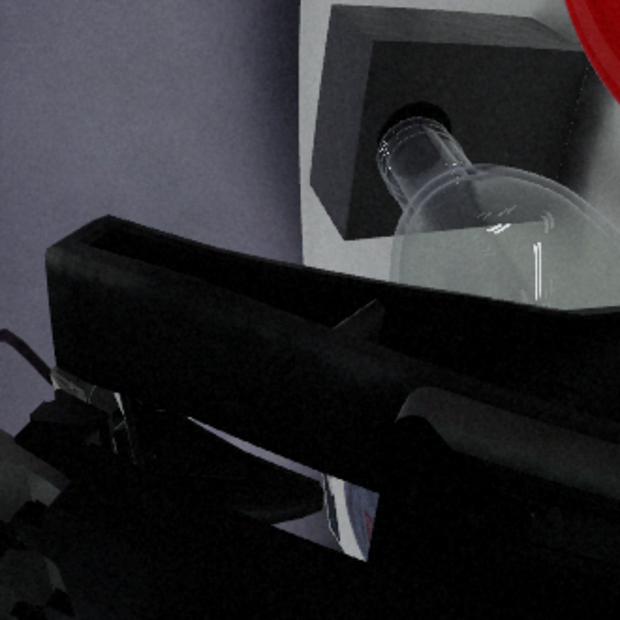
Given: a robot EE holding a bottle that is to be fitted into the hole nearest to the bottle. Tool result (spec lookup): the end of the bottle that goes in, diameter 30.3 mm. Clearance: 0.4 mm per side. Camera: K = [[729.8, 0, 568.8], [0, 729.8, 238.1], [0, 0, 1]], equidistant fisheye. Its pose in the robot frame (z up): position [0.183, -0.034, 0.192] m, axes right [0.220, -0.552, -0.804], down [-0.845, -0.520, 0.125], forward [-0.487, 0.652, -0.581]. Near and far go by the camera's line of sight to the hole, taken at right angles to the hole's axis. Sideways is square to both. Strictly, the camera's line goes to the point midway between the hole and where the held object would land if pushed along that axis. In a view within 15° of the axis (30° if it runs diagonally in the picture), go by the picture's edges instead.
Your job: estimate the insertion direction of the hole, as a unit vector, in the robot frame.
[0.00, 1.00, 0.00]
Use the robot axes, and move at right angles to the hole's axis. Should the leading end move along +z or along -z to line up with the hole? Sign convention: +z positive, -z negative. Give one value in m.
-0.003
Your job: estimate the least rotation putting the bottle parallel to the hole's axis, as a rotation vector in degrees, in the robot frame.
[7, 0, -1]
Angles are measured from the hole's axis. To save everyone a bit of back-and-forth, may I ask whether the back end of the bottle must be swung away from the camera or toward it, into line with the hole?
Away
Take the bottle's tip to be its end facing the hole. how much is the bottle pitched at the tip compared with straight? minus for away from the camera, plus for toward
-6°
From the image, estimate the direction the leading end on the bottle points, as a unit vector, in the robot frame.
[-0.02, 0.99, -0.13]
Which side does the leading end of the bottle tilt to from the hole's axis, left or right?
right
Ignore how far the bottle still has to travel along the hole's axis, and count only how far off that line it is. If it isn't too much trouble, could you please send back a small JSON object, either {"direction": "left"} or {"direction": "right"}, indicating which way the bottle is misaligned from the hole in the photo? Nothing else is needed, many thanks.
{"direction": "left"}
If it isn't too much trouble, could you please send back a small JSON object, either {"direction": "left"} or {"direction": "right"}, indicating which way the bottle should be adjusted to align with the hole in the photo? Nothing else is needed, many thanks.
{"direction": "right"}
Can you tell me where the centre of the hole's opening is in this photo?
[415, 139]
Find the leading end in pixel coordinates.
[413, 151]
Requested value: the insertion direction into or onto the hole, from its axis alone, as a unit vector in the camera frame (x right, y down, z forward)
[-0.55, -0.52, 0.65]
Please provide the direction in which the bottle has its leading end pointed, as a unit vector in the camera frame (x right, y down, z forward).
[-0.45, -0.51, 0.73]
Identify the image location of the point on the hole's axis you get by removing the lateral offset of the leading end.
[421, 145]
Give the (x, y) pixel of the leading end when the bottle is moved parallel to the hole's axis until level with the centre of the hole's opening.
[407, 145]
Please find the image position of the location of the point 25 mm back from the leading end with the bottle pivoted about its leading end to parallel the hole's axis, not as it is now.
[441, 182]
